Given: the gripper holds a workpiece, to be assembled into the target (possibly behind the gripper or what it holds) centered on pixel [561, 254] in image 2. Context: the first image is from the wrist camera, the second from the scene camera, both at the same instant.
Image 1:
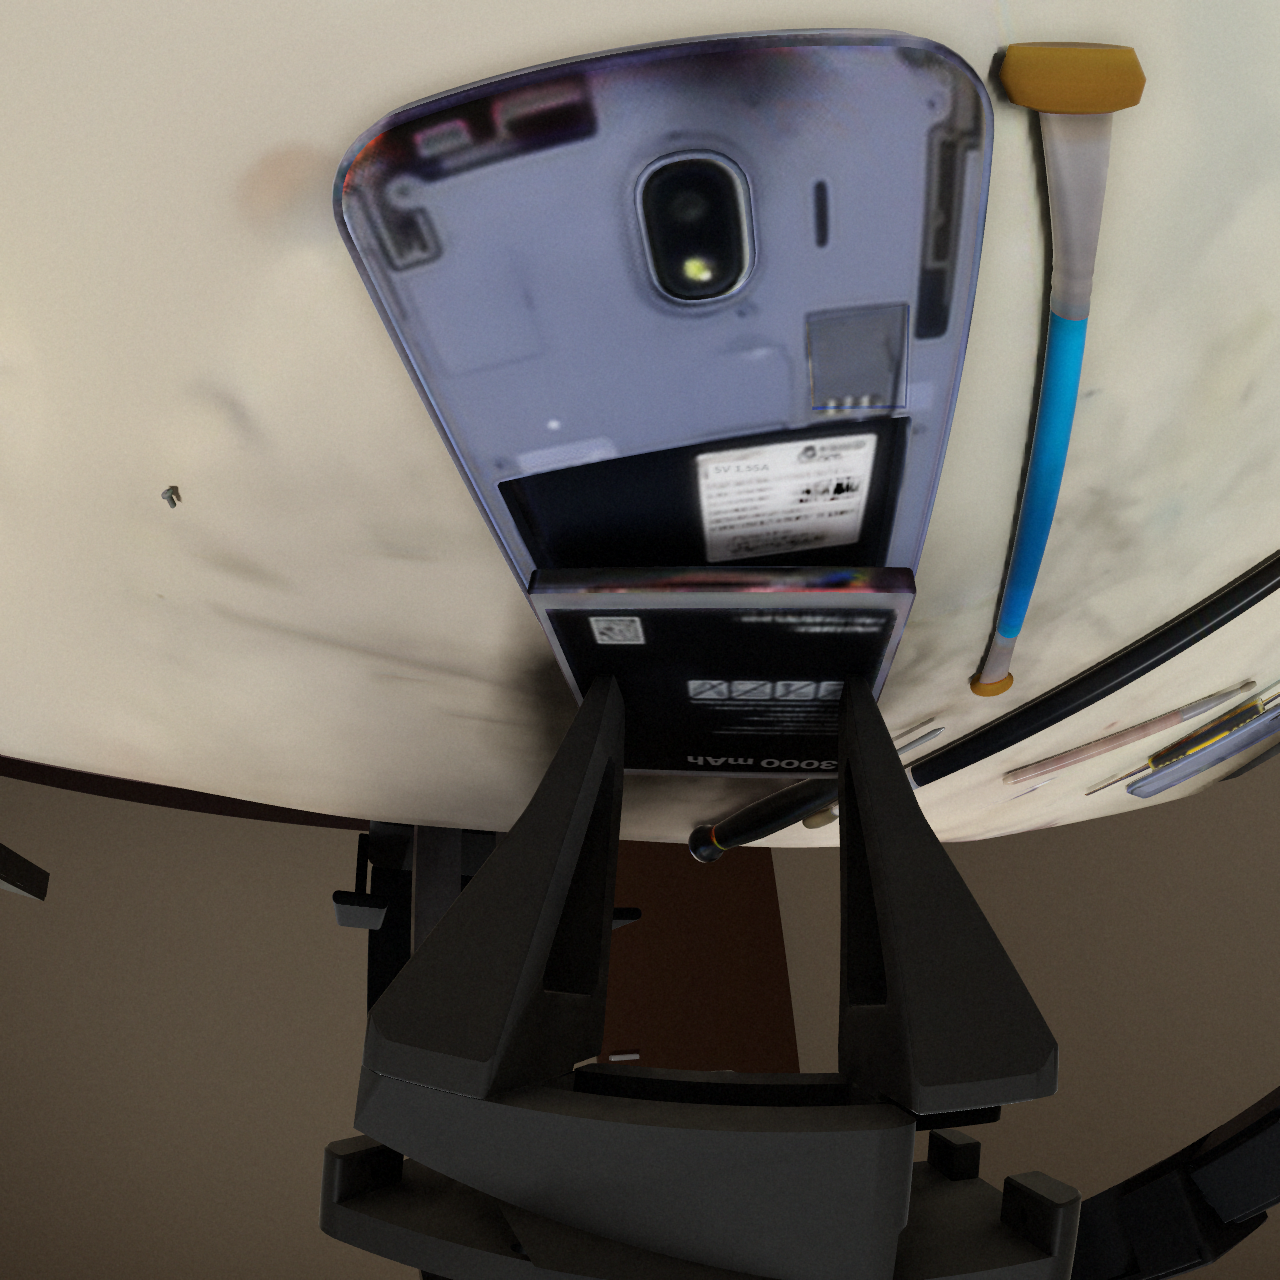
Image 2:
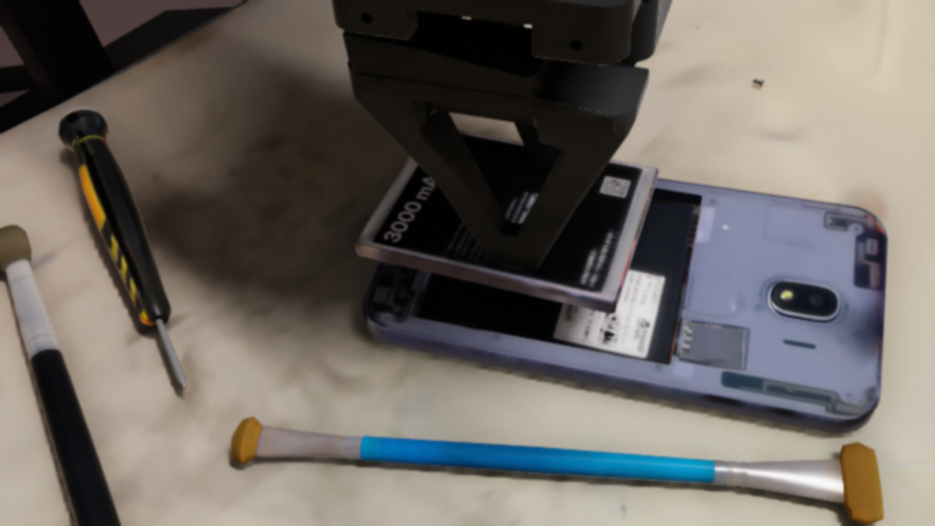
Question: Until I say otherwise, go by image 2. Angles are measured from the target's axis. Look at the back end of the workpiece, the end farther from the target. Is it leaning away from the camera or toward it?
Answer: Away
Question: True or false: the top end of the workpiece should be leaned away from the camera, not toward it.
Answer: False
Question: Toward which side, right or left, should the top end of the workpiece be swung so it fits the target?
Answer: left
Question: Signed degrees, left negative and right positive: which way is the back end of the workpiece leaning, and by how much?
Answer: +4.4°
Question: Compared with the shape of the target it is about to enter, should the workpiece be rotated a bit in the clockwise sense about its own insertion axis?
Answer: No
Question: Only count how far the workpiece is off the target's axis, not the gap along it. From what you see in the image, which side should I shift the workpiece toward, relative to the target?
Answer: The right
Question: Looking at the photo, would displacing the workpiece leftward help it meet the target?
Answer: No
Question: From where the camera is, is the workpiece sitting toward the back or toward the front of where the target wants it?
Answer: back
